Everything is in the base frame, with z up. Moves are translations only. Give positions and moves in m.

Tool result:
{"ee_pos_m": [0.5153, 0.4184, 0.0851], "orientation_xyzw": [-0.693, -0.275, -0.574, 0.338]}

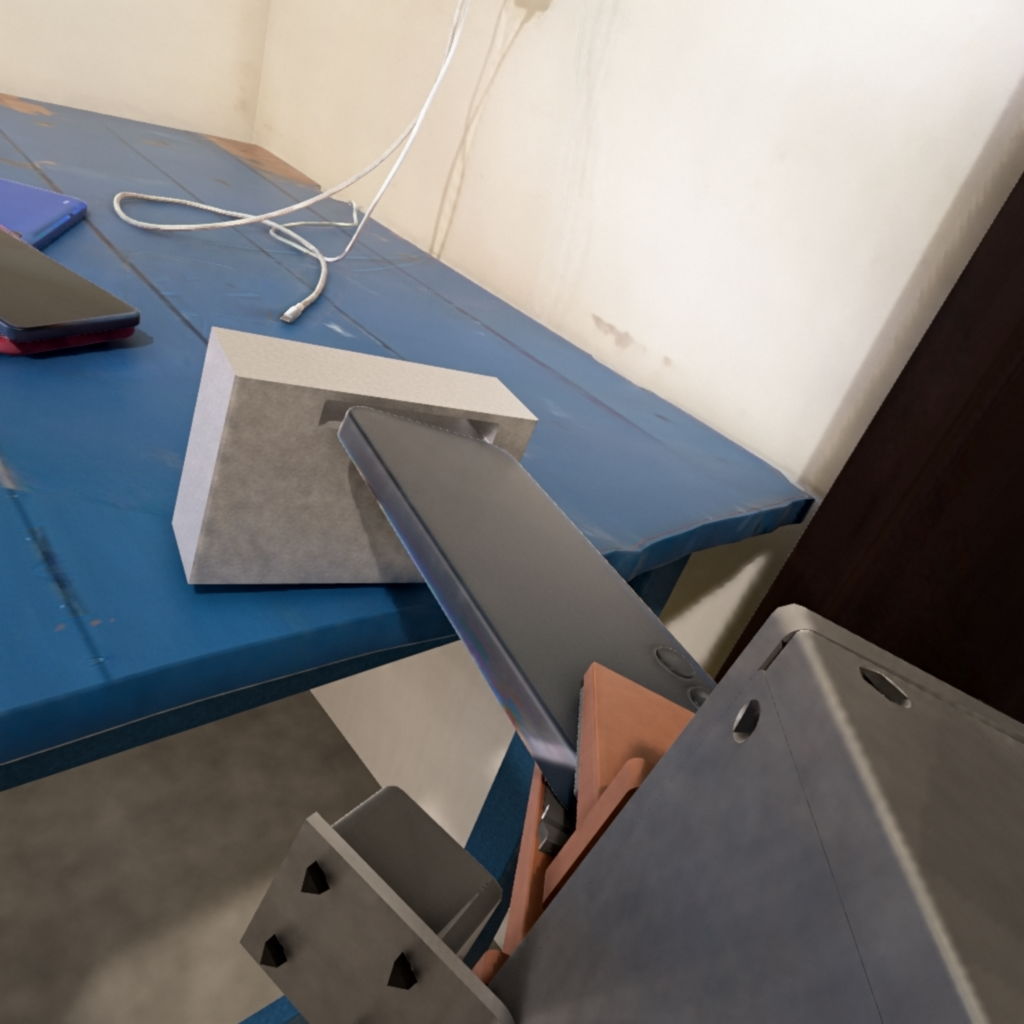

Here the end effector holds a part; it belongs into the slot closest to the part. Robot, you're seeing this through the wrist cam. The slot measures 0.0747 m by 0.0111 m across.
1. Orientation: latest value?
[-0.693, -0.275, -0.574, 0.338]
